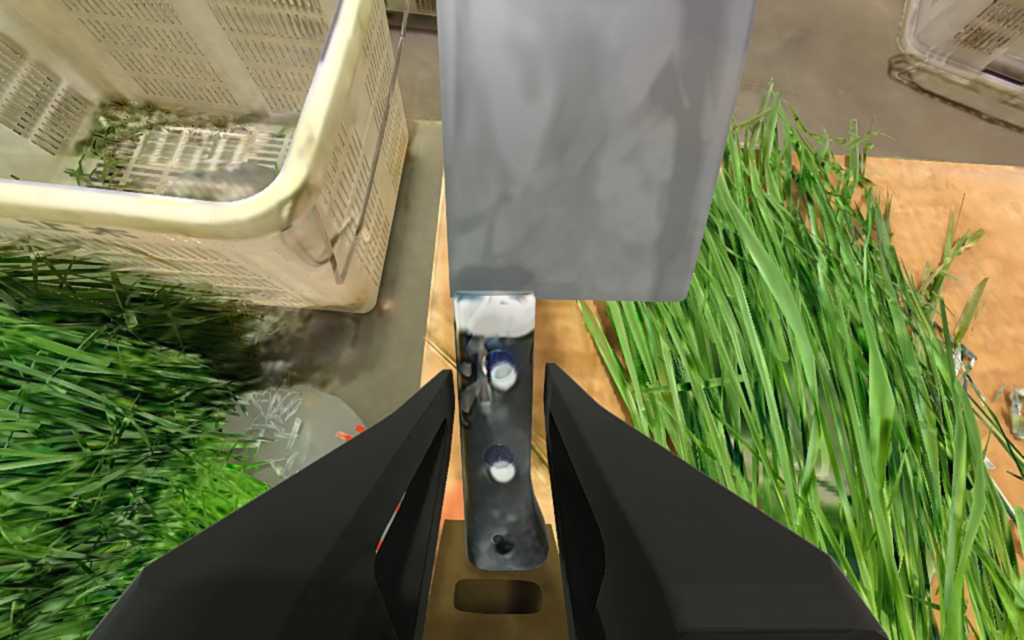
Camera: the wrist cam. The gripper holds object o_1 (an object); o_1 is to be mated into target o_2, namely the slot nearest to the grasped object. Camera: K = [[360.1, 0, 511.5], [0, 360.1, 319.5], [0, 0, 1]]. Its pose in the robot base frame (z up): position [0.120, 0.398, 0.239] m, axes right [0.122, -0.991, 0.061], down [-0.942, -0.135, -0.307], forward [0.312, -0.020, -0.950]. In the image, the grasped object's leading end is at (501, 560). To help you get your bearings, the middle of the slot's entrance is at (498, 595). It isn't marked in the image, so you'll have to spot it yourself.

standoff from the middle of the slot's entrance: 1.2 cm
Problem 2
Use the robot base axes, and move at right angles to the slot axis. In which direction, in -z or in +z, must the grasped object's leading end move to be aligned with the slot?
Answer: +z
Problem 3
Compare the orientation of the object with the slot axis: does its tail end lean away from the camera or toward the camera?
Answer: toward
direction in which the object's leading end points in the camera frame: [-0.10, 0.94, 0.33]
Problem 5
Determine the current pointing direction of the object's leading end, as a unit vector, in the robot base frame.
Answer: [-0.79, -0.04, -0.61]
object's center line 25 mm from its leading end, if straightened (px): (507, 496)
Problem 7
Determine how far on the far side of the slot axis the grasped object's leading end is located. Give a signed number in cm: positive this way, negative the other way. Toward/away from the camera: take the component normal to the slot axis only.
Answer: 0.2
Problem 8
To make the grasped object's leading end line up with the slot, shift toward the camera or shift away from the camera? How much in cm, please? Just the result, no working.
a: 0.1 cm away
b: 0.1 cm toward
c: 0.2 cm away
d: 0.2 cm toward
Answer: d
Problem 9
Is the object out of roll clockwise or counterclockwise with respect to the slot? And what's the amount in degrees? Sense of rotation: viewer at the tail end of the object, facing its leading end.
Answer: 1° clockwise
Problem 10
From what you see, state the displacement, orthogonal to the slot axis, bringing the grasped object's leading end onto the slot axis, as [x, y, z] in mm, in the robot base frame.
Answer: [-0.8, 0.1, 1.8]
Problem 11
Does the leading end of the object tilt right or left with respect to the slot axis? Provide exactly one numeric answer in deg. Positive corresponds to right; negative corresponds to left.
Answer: -1
